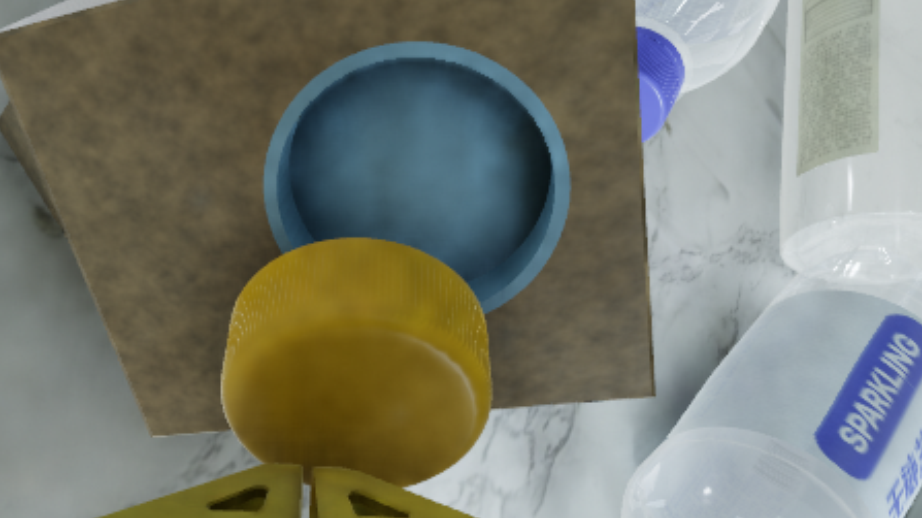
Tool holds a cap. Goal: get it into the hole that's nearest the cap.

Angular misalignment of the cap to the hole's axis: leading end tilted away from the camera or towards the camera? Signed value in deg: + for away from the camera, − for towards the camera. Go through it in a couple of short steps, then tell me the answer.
If it were straight, the cap would be seen about 33° from end-on
It's seen about 42° from end-on
Its rear end leans 42 - 33 = 9° away from the camera, so its leading end points towards the camera
Answer: -9

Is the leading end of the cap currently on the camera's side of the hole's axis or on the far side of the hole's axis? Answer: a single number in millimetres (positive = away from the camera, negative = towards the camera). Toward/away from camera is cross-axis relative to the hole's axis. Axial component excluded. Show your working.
Leading end at (356, 341), hole at (410, 198)
Gap along the axis ≈ 10.1 mm
Pushed straight in, it lands at (367, 300)
Its miss has a component of 108.4 px away from the camera
Scale that way ≈ 7.28 px/mm
Offset = 108.4 / 7.28 = 14.9 mm
Answer: 14.9
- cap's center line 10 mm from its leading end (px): (354, 402)
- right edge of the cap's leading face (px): (481, 359)
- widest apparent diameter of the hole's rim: 278 px
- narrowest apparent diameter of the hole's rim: 259 px
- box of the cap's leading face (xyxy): [230, 236, 486, 426]
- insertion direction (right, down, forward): [0.21, -0.53, 0.82]
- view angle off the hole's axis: 23°
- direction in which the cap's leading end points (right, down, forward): [0.09, -0.67, 0.74]
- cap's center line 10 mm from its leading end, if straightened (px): (343, 389)
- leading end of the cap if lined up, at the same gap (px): (402, 234)
